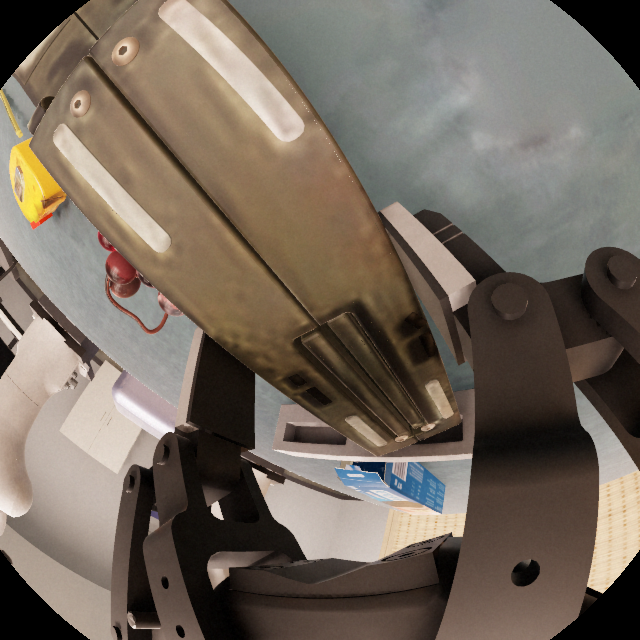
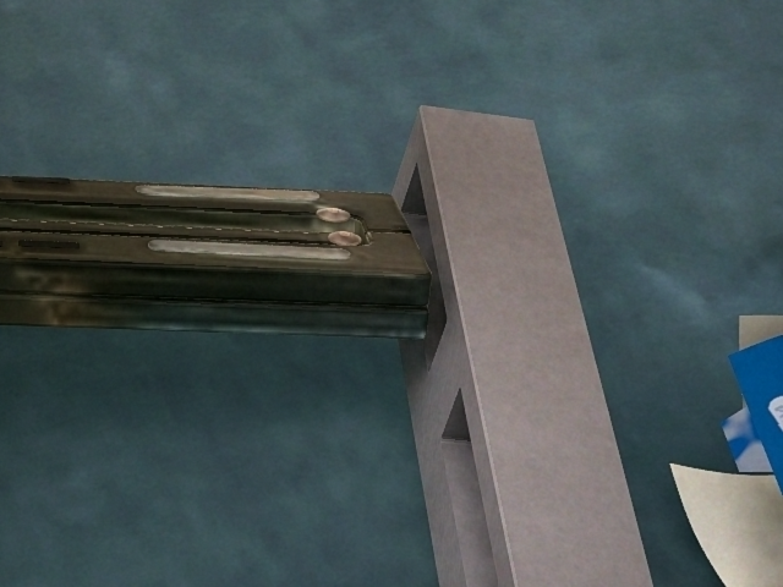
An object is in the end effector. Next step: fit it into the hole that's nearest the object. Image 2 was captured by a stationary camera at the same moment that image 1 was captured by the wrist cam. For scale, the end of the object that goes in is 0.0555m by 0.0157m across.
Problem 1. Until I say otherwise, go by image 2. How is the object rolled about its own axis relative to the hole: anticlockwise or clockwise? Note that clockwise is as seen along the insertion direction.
Anticlockwise
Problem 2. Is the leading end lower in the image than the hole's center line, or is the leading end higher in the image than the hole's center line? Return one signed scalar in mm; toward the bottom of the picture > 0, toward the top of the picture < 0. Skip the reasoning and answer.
0.2
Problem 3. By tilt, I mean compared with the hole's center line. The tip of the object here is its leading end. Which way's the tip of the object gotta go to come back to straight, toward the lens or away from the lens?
Away
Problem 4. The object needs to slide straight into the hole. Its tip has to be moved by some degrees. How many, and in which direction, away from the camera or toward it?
3 degrees, away from the camera.
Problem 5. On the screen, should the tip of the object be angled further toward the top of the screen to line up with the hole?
No
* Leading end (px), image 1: (415, 430)
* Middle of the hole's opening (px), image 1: (417, 431)
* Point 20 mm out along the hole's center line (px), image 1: (409, 424)
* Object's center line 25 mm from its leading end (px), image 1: (404, 416)
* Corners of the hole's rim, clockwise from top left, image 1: (376, 421), (462, 414), (462, 441), (374, 445)
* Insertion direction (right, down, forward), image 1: [0.53, 0.54, 0.65]
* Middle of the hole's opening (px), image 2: (422, 264)
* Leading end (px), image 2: (409, 263)
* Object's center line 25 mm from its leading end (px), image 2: (303, 259)
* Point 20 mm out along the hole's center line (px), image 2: (339, 254)
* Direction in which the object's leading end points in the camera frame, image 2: [0.98, 0.04, 0.19]
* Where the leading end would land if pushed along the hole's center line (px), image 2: (422, 265)
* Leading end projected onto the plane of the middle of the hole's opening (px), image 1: (417, 431)
